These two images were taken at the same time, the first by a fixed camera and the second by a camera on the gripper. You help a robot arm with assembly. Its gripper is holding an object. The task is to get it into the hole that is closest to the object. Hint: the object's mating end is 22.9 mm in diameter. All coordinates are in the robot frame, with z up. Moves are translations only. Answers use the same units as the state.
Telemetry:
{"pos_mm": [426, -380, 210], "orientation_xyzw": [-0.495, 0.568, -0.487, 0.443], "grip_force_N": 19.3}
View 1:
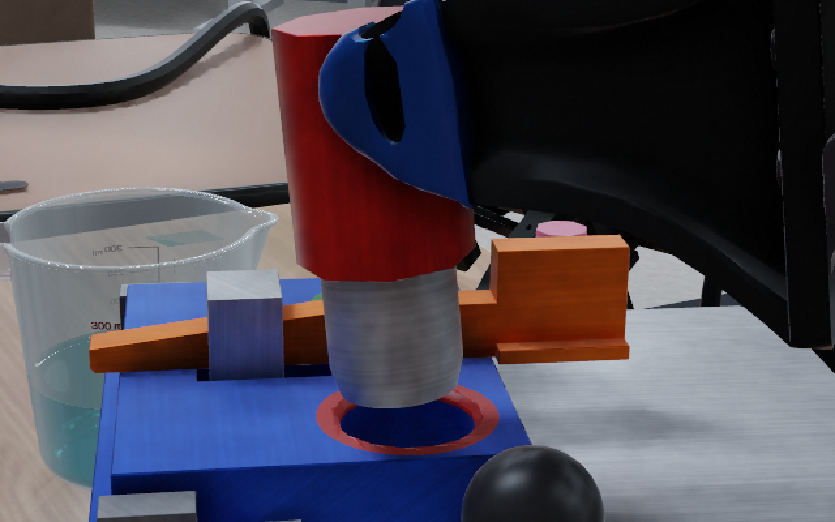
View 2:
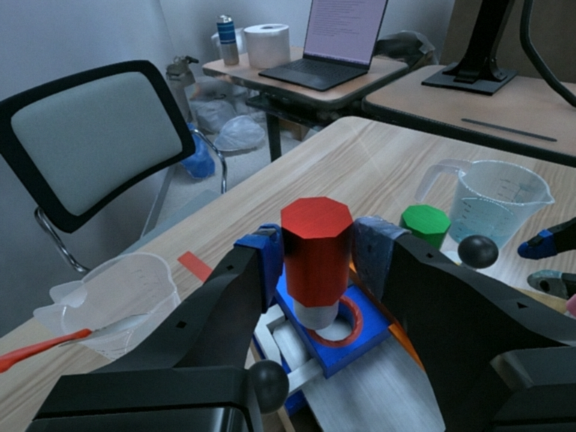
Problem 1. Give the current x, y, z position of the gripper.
[426, -380, 210]

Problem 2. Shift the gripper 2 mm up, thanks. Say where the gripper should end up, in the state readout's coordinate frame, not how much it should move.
[426, -380, 212]
